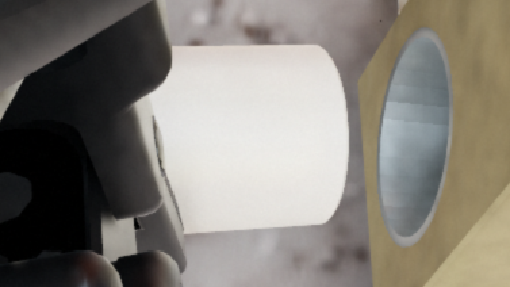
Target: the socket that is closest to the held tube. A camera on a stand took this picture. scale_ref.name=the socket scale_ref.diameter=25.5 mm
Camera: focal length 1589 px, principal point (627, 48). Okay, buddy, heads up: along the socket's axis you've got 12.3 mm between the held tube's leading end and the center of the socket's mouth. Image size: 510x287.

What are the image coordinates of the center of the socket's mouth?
(412, 136)

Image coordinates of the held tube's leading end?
(319, 134)

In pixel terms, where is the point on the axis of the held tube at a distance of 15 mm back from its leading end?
(198, 139)

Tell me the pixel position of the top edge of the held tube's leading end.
(317, 44)

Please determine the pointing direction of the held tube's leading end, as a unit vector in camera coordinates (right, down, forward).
[0.87, -0.01, 0.49]

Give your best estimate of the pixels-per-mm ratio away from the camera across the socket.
2.6

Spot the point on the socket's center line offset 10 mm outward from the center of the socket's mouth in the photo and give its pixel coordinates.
(336, 129)

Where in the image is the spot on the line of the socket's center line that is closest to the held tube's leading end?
(319, 127)

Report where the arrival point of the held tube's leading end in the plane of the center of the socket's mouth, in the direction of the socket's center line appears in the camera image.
(413, 142)

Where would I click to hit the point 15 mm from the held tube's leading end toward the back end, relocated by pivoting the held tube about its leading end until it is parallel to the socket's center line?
(197, 123)

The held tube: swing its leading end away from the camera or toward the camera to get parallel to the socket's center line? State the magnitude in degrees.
Toward, 3 degrees

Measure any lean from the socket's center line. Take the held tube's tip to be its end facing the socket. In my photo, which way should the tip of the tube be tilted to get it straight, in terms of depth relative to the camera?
Toward the camera

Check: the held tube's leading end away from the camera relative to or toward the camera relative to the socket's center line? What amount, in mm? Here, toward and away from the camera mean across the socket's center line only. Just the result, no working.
0 mm

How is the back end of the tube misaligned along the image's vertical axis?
Tilted down
